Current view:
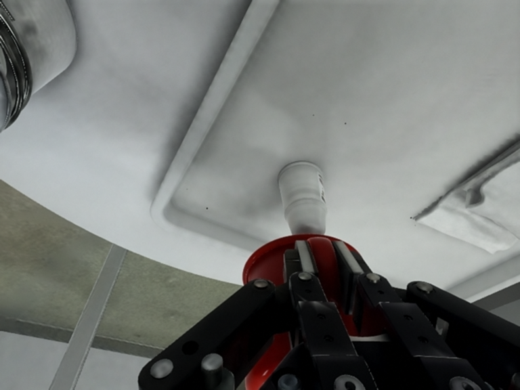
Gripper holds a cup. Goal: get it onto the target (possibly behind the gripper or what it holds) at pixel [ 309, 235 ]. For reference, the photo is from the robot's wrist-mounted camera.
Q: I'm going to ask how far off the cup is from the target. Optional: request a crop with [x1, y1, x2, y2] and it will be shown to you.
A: [230, 160, 410, 340]
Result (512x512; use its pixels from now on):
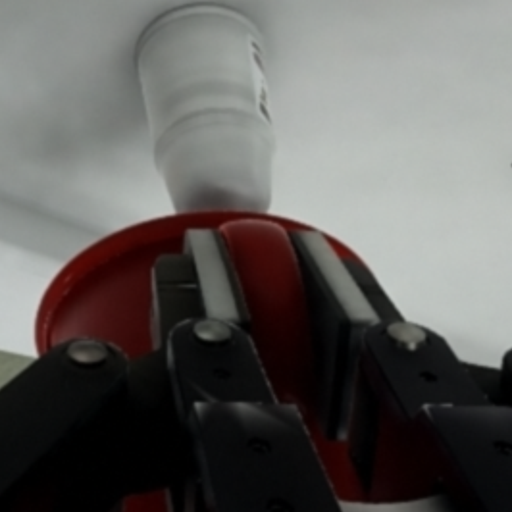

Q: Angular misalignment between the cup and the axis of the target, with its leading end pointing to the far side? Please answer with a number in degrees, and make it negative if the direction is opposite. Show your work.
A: If it were straight, the cup would be seen about 59° from end-on
It's seen about 53° from end-on
Its back end leans 59 - 53 = 6° to the near side, so its leading end points to the far side
Answer: 6

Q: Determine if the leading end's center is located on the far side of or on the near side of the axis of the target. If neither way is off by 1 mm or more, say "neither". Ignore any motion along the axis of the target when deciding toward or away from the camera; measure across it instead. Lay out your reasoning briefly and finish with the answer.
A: Leading end at (206, 327), target at (224, 215)
Gap along the axis ≈ 32.2 mm
Pushed straight on, it lands at (195, 230)
Its miss has a component of 11.6 px to the far side
Scale that way ≈ 2.11 px/mm
Offset = 11.6 / 2.11 = 5.5 mm
Answer: far side

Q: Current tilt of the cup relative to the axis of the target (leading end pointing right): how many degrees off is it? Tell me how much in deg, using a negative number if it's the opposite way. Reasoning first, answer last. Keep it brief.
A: Leading end at (206, 327)
10 mm back along its center line: (210, 359)
If it were straight, that would be at (210, 361)
The difference has a component of 0.6 px right
At about 3.9 px/mm, that's 0.6 / 3.9 = 0.2 mm
Its back end leans asin(0.2 / 10) = 1° that way, so its leading end points left
Answer: -1
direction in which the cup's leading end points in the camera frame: [0.01, -0.60, 0.80]
